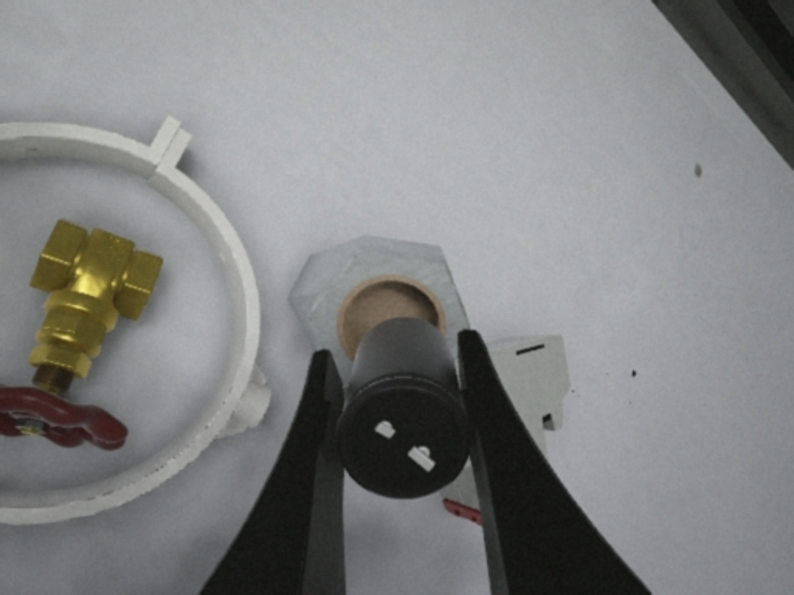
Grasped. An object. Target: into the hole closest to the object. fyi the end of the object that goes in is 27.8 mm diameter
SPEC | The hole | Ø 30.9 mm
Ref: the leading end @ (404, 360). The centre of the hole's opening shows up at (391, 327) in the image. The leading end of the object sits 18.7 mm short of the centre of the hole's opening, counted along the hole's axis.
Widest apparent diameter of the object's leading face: 96 px
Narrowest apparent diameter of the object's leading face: 89 px
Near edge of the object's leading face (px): (406, 315)
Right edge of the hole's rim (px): (440, 329)
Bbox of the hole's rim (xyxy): [342, 281, 439, 371]
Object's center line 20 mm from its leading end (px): (404, 392)
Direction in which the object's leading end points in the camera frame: [0.02, -0.29, 0.96]
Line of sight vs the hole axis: 20.6 degrees
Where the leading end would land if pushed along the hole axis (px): (404, 336)

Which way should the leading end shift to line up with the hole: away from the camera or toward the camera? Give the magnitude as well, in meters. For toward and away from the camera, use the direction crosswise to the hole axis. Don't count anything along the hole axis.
Toward, 0.0029 m

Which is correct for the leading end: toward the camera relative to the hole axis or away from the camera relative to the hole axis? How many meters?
Away, 0.0029 m
